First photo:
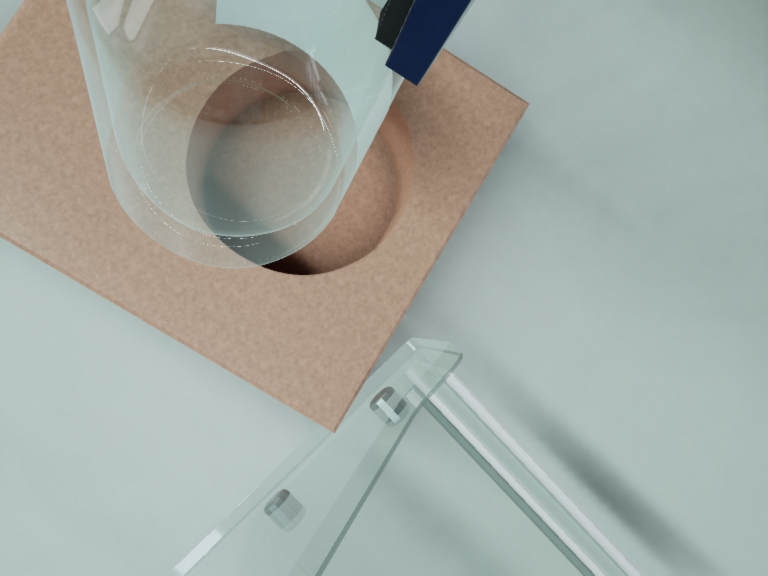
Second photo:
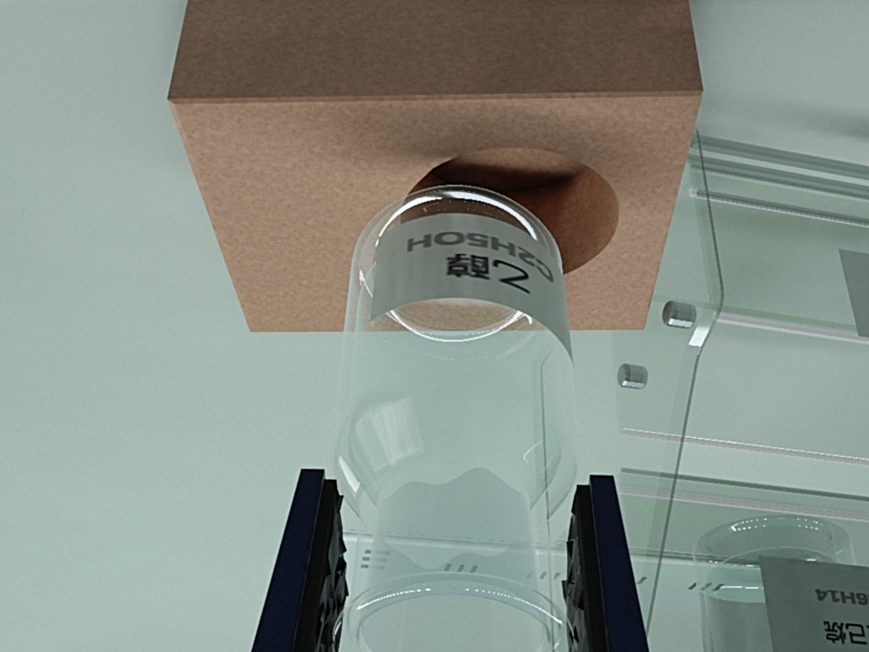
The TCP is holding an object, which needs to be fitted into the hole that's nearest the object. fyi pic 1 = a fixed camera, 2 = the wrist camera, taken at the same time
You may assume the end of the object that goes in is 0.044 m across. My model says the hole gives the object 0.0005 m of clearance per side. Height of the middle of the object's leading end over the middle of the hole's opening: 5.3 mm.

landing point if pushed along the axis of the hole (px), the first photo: x=233, y=167
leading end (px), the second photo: x=455, y=267
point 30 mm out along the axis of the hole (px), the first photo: x=303, y=120
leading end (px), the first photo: x=230, y=161
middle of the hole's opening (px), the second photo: x=508, y=223
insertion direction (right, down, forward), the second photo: [0.02, -0.85, 0.53]
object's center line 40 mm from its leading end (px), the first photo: x=245, y=37
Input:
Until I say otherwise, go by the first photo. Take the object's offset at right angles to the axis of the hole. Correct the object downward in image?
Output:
No
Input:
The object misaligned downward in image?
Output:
Yes
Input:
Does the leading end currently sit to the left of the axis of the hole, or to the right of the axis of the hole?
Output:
left
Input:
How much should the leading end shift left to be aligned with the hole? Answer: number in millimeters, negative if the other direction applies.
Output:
-13.5
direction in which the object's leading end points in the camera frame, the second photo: [0.02, -0.68, 0.73]
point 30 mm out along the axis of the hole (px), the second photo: x=511, y=348
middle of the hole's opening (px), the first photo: x=302, y=162
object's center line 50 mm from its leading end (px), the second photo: x=453, y=450
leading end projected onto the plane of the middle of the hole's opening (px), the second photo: x=455, y=247
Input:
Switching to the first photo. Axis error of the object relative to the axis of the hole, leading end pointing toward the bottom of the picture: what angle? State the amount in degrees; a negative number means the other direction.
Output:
12
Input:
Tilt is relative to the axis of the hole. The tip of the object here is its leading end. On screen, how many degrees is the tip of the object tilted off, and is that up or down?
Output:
12°, down
